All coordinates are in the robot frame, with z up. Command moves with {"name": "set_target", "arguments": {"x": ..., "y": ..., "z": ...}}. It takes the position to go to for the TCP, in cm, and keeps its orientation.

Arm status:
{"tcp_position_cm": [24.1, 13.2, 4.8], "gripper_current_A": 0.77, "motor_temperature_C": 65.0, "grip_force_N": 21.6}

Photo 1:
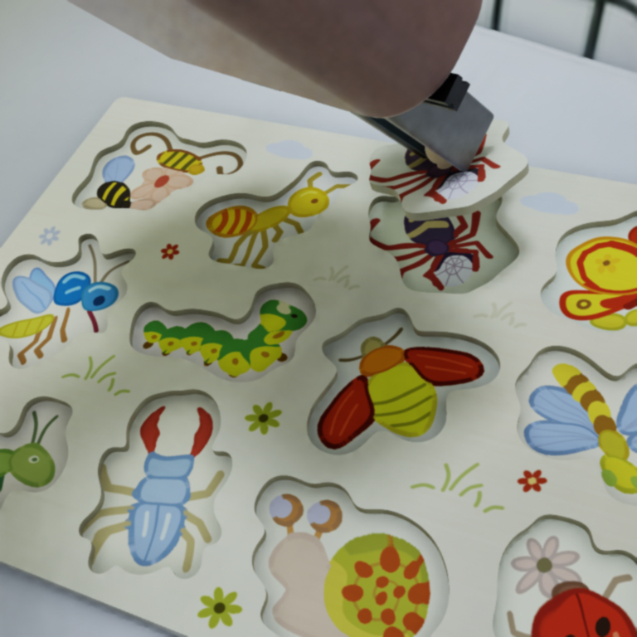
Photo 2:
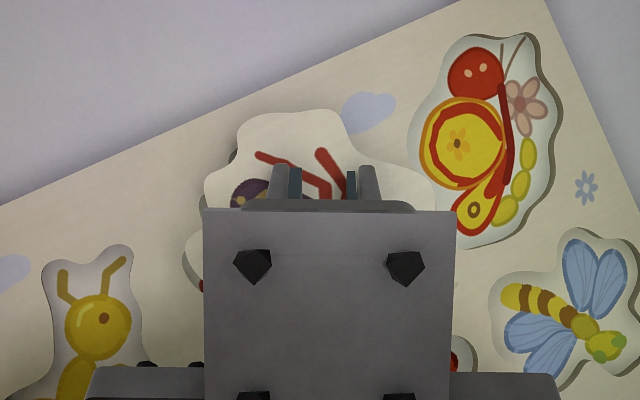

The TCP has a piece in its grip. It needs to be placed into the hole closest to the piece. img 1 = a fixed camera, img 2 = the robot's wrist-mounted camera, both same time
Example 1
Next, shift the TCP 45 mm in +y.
{"name": "set_target", "arguments": {"x": 24.1, "y": 17.7, "z": 4.8}}
